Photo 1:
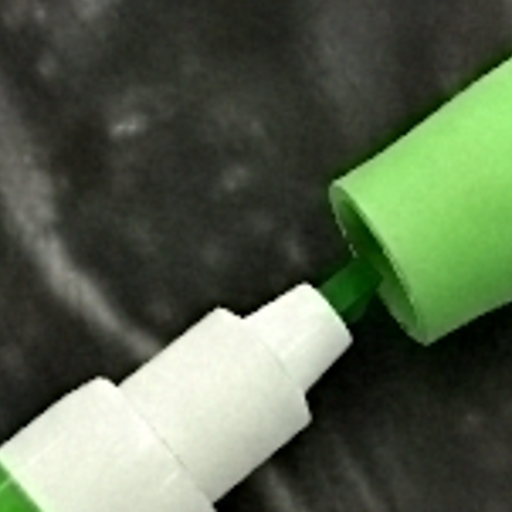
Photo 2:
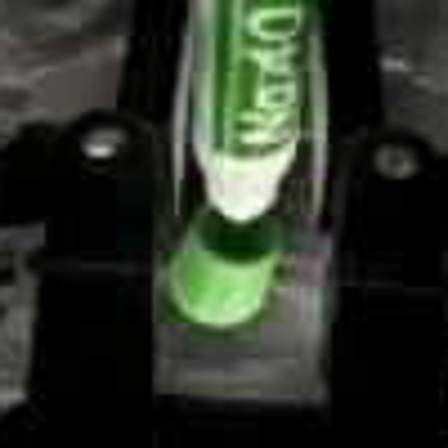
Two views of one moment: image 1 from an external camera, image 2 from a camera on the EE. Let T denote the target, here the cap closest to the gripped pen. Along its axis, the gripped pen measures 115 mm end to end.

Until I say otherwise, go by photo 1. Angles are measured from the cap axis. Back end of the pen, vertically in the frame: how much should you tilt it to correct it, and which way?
8°, up
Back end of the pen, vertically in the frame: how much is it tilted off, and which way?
8°, down
